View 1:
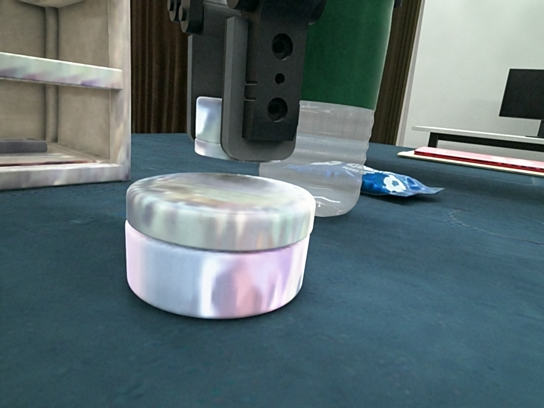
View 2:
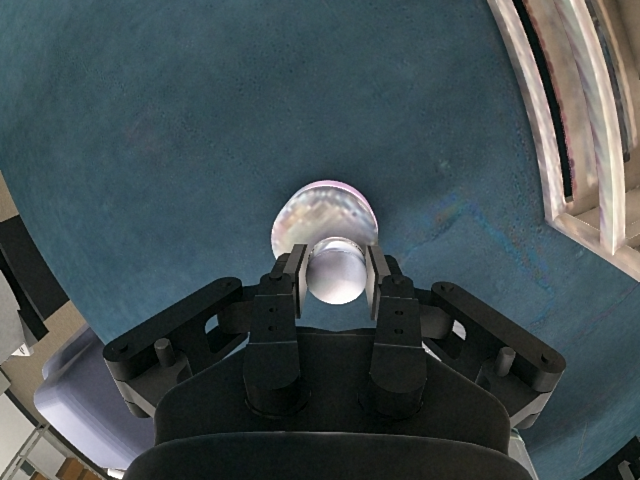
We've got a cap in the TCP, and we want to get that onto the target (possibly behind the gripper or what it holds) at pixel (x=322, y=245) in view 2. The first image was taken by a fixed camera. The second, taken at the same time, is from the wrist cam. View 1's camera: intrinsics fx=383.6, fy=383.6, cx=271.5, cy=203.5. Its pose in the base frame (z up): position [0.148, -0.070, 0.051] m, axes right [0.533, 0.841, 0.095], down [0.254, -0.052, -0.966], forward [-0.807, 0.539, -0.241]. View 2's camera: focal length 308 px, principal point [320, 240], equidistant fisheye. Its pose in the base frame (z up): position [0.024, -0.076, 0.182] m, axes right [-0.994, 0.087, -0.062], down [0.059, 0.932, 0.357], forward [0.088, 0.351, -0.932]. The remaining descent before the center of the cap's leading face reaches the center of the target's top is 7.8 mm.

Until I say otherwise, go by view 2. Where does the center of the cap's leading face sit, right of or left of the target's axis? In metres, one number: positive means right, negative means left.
0.0087
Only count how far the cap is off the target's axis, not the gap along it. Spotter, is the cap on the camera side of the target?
No
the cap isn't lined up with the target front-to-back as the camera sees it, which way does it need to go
forward, toward the camera
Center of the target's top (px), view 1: [227, 184]
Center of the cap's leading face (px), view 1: [238, 157]
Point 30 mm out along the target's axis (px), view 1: [234, 89]
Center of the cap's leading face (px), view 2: [336, 262]
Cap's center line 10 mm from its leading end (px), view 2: [336, 270]
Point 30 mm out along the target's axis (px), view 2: [318, 269]
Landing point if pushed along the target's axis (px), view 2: [337, 256]
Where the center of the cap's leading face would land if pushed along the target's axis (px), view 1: [236, 179]
